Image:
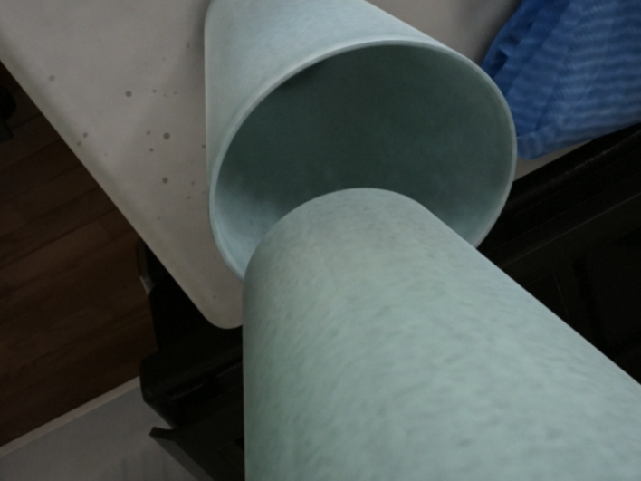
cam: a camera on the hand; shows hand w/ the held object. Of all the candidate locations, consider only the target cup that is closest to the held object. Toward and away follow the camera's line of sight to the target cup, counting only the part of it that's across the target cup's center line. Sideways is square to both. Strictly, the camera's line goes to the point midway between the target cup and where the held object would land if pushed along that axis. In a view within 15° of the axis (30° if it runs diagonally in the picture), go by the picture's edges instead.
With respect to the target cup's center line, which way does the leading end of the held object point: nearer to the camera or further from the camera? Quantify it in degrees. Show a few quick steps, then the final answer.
Leading end at [347, 281]
50 mm back along its center line: [412, 415]
If it were straight, that would be at [417, 432]
The difference has a component of 16.3 px nearer to the camera
At about 2.96 px/mm, that's 16.3 / 2.96 = 5.5 mm
Its back end leans asin(5.5 / 50) = 6° that way, so its leading end points further from the camera
Answer: further, 6°

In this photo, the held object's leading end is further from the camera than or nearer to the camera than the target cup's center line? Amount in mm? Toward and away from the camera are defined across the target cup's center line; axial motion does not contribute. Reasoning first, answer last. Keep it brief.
Leading end at [347, 281], target cup at [368, 193]
Gap along the axis ≈ 21.1 mm
Pushed straight in, it lands at [326, 234]
Its miss has a component of 17.1 px further from the camera
Scale that way ≈ 2.8 px/mm
Offset = 17.1 / 2.8 = 6.1 mm
Answer: further, 6.1 mm

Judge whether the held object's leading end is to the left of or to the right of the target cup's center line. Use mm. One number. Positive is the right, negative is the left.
-15.9
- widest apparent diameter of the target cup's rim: 312 px
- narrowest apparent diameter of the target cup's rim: 246 px
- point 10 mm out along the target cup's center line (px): [380, 213]
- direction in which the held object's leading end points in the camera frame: [-0.21, -0.47, 0.86]
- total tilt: 6°
